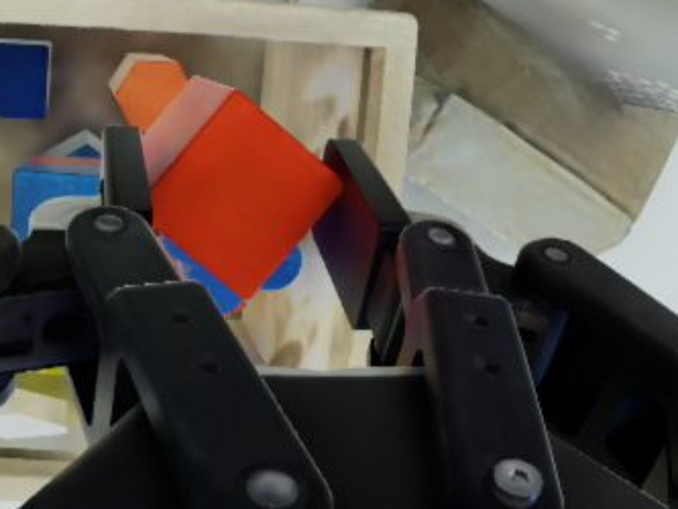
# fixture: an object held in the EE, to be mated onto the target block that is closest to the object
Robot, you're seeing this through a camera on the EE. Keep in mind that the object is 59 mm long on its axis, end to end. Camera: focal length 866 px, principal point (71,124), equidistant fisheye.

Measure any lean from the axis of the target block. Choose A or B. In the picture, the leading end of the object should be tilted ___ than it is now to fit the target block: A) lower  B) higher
B
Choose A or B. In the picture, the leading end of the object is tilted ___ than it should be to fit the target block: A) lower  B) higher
A
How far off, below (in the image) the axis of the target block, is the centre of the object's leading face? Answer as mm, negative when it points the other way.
6.5
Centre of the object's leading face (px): (201,154)
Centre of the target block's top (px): (156,97)
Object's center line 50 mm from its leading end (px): (238,189)
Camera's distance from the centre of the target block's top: 29.1 cm
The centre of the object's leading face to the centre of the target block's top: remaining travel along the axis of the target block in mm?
Can't tell exactly from nearly end-on: probably 70 to 100 mm. A look from the side would settle it.
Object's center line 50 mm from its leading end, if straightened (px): (239,196)
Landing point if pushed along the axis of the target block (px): (167,116)
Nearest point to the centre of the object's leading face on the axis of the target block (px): (186,128)
